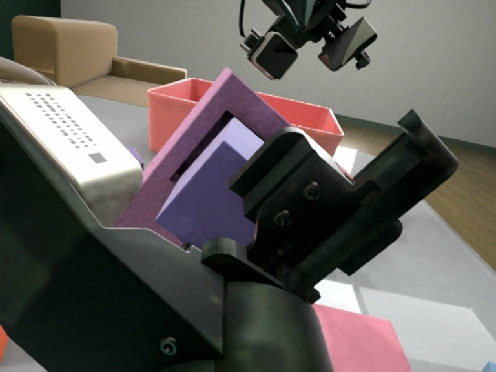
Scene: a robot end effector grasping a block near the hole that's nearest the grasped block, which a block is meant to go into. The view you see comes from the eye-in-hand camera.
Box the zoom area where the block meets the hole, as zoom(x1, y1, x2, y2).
zoom(140, 0, 380, 240)
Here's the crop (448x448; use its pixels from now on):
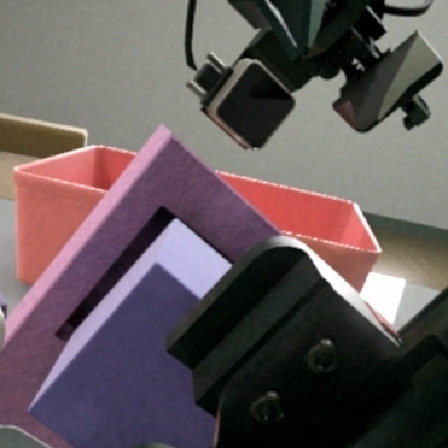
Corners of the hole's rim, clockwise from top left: (163, 201), (287, 303), (182, 417), (53, 335)
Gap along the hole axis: 12 mm
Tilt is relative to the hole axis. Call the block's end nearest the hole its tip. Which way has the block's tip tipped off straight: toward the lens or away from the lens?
Away from the lens, by 9°.
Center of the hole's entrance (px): (174, 318)
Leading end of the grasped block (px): (186, 329)
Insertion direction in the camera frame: [-0.19, -0.44, 0.88]
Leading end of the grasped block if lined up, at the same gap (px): (178, 331)
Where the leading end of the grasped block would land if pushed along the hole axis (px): (181, 316)
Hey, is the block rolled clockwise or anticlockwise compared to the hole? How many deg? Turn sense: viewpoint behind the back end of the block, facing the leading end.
0°
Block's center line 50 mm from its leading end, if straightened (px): (215, 399)
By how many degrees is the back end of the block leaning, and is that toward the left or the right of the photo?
12°, toward the left.
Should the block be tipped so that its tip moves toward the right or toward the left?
Its tip should move toward the left.
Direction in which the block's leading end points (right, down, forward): [0.06, -0.38, 0.92]
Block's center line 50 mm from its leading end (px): (172, 389)
